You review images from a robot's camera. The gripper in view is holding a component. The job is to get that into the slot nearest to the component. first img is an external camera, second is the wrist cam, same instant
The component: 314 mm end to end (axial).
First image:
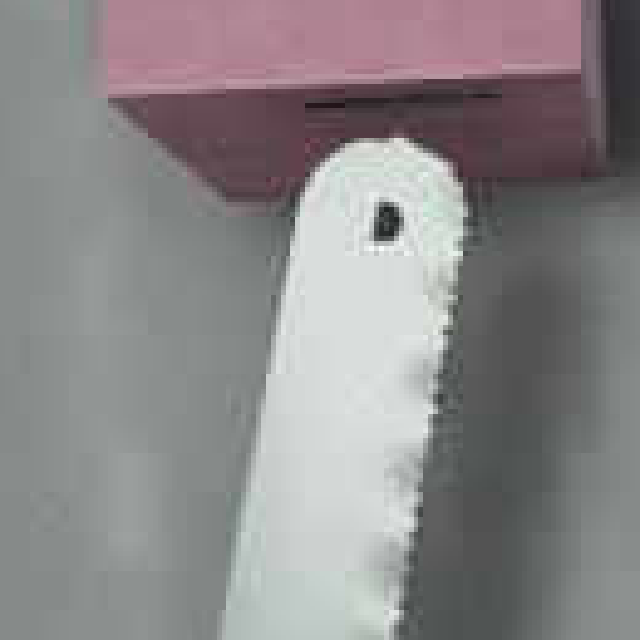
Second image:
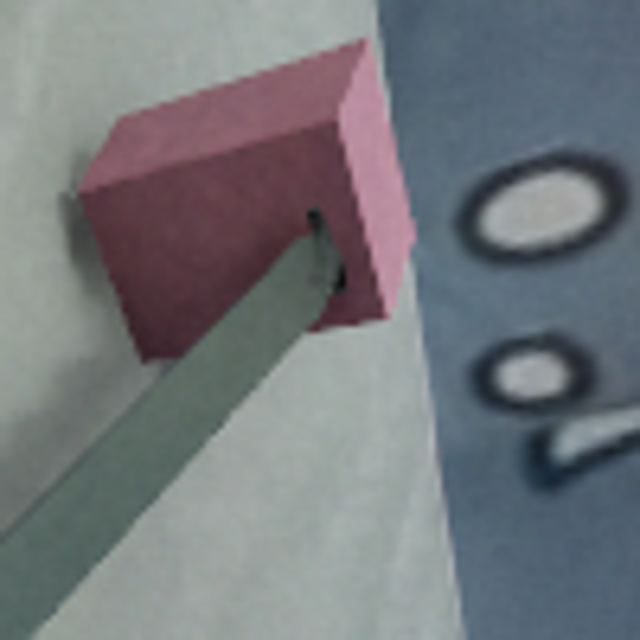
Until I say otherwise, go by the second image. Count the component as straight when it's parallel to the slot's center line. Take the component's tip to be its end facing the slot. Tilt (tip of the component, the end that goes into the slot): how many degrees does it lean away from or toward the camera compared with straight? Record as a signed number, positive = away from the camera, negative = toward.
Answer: 7.1°
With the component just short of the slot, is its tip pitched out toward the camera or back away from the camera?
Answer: Back away from the camera
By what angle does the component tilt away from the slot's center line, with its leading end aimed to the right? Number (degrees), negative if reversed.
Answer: 11.2
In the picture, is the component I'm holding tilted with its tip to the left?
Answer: No
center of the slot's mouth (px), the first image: (398, 99)
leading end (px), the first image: (399, 137)
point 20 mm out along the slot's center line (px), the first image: (400, 387)
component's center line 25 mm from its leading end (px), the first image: (333, 503)
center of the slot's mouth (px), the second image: (328, 251)
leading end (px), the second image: (325, 262)
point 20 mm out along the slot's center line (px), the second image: (298, 333)
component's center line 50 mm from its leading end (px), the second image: (169, 427)
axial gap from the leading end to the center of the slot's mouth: 2.7 mm
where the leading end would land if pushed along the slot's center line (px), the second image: (329, 251)
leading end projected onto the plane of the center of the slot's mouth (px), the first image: (399, 99)
